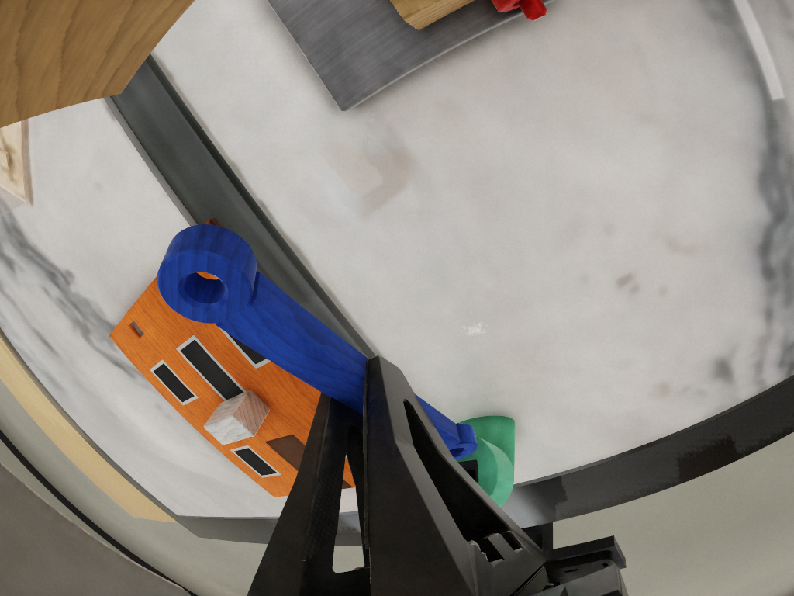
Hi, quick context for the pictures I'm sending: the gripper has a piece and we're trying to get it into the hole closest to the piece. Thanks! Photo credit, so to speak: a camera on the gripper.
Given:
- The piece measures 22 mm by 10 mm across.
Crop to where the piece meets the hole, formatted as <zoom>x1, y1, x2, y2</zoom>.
<zoom>410, 380, 530, 500</zoom>
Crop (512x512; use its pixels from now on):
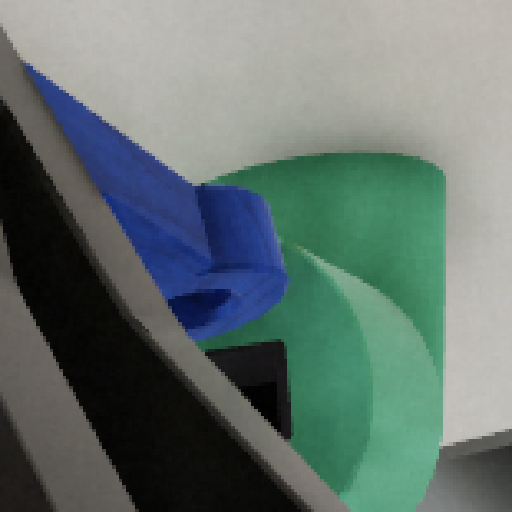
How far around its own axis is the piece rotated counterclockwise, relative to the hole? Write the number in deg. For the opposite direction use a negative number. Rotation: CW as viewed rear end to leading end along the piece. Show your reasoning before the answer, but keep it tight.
Across its leading end, its midline runs from (174, 309) to (262, 275)
Matched to the hole, that would run from (173, 300) to (264, 285)
So it's rolled about 12° counterclockwise
Answer: +12
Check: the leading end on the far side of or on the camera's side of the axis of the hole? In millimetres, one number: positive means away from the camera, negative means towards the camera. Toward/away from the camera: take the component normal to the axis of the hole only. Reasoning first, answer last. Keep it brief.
Leading end at (218, 293), hole at (186, 403)
Gap along the axis ≈ 9.9 mm
Pushed straight in, it lands at (247, 305)
Its miss has a component of 26.0 px towards the camera
Scale that way ≈ 7.83 px/mm
Offset = 26.0 / 7.83 = 3.3 mm
Answer: -3.3
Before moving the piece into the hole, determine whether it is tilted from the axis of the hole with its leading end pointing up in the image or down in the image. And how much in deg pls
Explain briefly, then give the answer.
Leading end at (218, 293)
10 mm back along its center line: (183, 272)
If it were straight, that would be at (186, 279)
The difference has a component of 6.6 px up in the image
At about 9.24 px/mm, that's 6.6 / 9.24 = 0.7 mm
Its rear end leans asin(0.7 / 10) = 4° that way, so its leading end points down in the image
Answer: 4° down
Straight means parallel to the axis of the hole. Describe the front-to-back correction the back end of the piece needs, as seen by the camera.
Leaning toward the camera
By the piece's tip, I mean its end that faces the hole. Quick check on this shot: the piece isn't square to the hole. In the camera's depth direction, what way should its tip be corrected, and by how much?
Away from the camera, 4°
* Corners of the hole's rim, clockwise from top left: (96, 370), (274, 346), (280, 436), (99, 456)
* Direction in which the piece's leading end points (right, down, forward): [0.51, 0.54, 0.67]
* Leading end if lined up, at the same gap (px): (153, 395)
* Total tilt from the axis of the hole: 6°
